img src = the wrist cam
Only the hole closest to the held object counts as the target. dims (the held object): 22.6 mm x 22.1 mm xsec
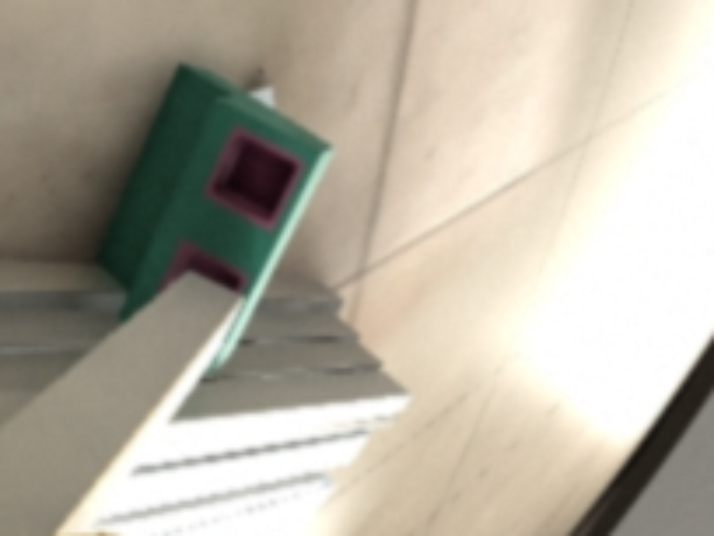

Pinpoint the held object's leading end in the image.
(204, 309)
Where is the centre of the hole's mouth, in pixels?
(200, 289)
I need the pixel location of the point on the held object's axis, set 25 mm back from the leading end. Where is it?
(188, 327)
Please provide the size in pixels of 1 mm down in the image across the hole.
2.6
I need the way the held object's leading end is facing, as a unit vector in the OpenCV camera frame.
[0.25, -0.31, 0.92]
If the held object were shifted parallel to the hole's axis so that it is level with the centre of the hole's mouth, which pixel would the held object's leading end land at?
(213, 302)
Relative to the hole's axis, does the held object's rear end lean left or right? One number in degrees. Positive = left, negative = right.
-7
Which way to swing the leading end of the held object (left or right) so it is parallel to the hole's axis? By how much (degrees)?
7 deg right
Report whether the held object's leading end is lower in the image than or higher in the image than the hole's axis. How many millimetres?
4.3 mm lower
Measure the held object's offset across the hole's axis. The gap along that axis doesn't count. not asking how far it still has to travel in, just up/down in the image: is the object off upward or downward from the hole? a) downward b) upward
a
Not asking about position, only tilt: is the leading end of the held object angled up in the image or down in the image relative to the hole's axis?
Down
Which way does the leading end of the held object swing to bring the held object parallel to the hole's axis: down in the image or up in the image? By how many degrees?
2 deg up
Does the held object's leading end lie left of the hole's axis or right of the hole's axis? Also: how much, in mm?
5.2 mm right
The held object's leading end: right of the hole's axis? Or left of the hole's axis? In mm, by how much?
5.2 mm right
